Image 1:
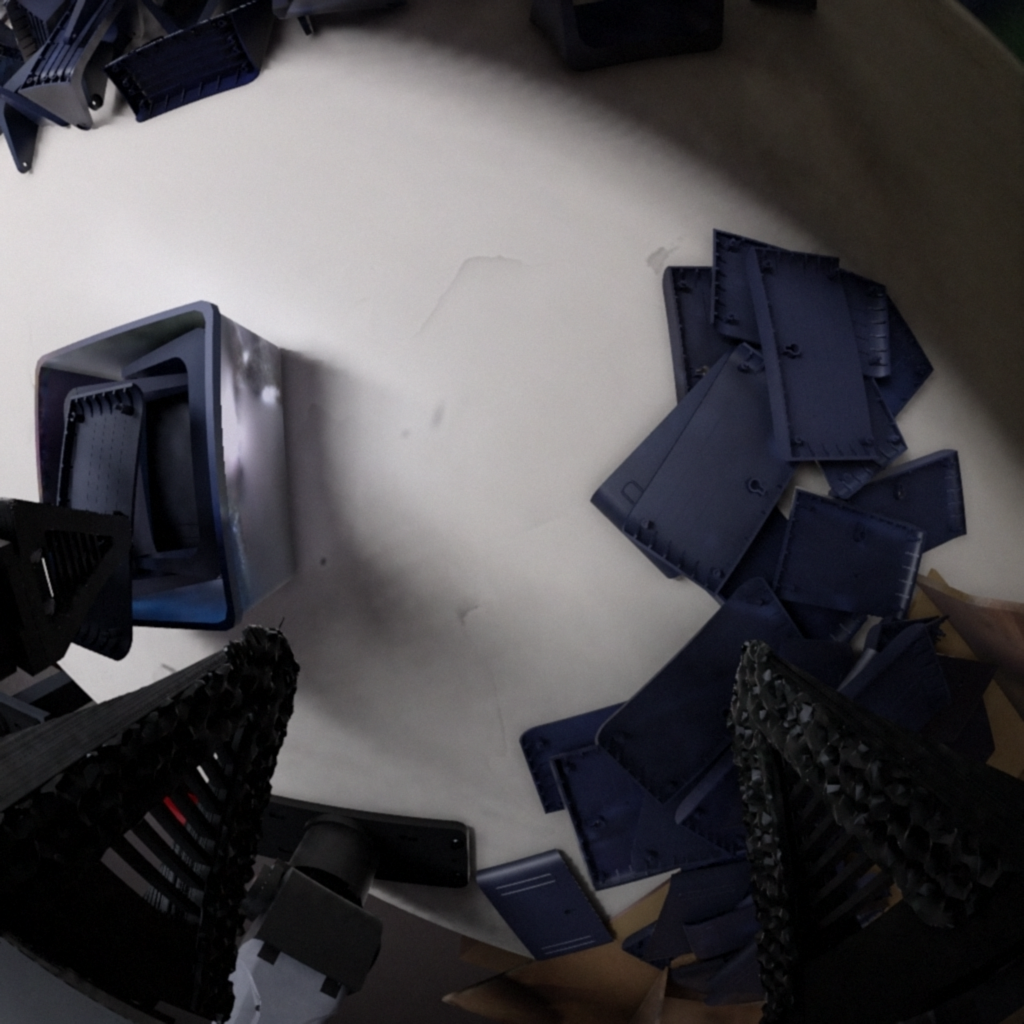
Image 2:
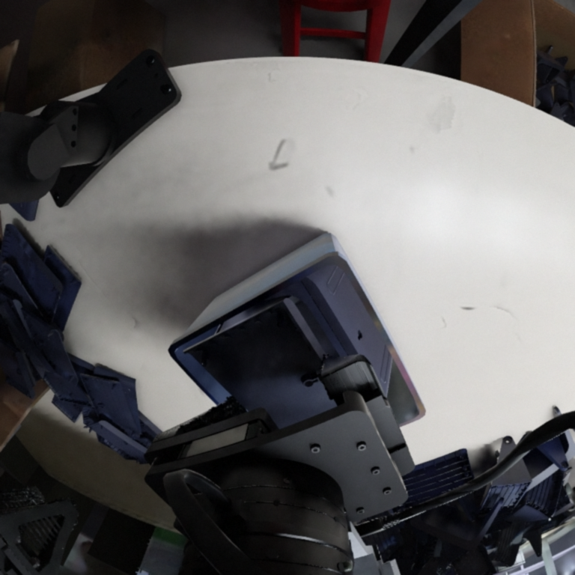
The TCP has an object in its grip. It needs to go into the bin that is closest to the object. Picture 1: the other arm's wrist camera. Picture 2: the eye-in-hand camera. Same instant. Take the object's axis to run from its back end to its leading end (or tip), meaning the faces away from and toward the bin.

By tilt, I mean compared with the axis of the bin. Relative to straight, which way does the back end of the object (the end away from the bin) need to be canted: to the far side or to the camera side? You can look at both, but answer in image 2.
Camera side
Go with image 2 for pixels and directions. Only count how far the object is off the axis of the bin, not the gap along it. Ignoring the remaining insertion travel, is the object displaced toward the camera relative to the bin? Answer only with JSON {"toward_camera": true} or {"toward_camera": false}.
{"toward_camera": true}
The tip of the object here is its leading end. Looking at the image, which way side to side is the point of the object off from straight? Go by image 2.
Left
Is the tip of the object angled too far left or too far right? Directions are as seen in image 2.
Too far left
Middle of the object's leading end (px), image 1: (97, 519)
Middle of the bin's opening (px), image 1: (112, 477)
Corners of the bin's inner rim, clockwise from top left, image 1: (39, 363), (208, 306), (231, 623), (60, 614)
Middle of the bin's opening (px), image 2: (302, 390)
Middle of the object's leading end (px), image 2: (285, 385)
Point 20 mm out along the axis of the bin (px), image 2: (300, 408)
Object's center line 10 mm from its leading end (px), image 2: (287, 396)
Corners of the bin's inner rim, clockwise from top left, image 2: (171, 349), (337, 259), (422, 414), (281, 459)
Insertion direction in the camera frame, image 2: [0.12, -0.42, 0.90]
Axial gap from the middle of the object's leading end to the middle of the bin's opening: 15 mm
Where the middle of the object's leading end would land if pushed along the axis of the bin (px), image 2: (287, 371)
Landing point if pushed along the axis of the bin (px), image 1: (116, 516)
